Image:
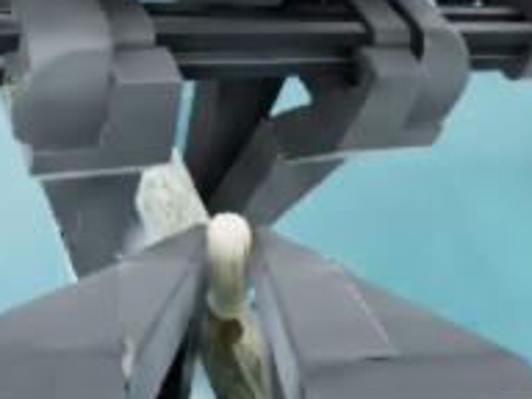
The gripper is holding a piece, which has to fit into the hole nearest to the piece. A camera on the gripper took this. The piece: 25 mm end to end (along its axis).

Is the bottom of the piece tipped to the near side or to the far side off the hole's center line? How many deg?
Far side, 6.8°

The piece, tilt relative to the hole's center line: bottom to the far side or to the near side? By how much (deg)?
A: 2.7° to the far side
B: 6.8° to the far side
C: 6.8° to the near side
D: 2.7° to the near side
B

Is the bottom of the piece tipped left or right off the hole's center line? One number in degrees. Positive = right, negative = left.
14.4

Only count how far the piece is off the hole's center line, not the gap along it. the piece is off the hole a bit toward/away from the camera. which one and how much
away, 1.7 mm

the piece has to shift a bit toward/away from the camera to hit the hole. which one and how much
toward, 1.7 mm
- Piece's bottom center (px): (229, 307)
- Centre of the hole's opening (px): (225, 328)
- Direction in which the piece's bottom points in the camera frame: [-0.02, 0.70, 0.71]
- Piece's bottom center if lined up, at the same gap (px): (231, 315)
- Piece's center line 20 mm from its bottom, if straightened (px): (258, 241)
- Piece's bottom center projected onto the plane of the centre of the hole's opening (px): (223, 320)
